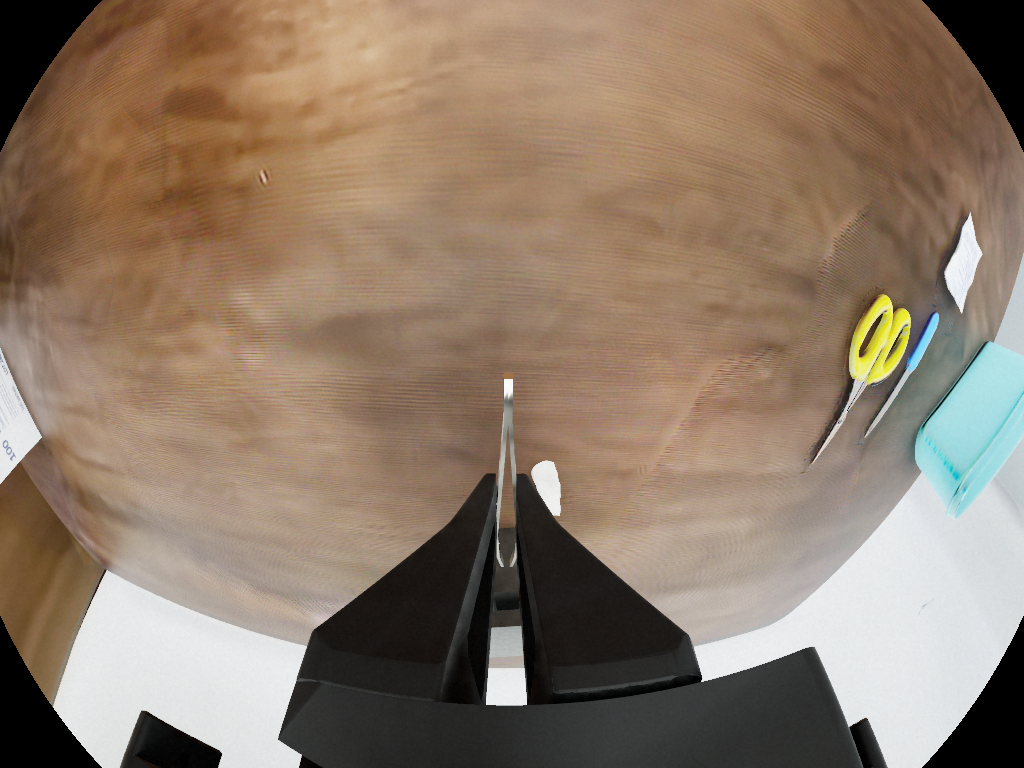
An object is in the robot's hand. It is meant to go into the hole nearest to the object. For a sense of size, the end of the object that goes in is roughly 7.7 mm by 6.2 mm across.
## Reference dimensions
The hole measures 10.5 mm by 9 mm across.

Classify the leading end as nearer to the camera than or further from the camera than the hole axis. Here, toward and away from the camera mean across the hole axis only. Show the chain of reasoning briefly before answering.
Leading end at [506, 563], hole at [506, 600]
Gap along the axis ≈ 29.9 mm
Pushed straight in, it lands at [510, 597]
Its miss has a component of 2.9 px further from the camera
Scale that way ≈ 2.02 px/mm
Offset = 2.9 / 2.02 = 1.4 mm
Answer: Further

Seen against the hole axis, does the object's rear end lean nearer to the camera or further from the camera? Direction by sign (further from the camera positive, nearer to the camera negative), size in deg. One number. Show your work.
If it were straight, the object would be seen about 30° from end-on
It's seen about 29° from end-on
Its rear end leans 30 - 29 = 1° nearer to the camera, so its leading end points further from the camera
Answer: -1

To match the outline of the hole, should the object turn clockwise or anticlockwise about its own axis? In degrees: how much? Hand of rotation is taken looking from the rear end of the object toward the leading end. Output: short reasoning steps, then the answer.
Across its leading end, its midline runs from [500, 563] to [513, 563]
Matched to the hole, that would run from [500, 564] to [513, 563]
So it's rolled about 2° clockwise
Answer: 2° anticlockwise
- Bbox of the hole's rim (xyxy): [493, 590, 519, 610]
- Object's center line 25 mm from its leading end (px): [506, 526]
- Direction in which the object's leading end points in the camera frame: [-0.01, 0.83, 0.56]
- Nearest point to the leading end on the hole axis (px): [501, 567]
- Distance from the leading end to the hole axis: 2.4 mm
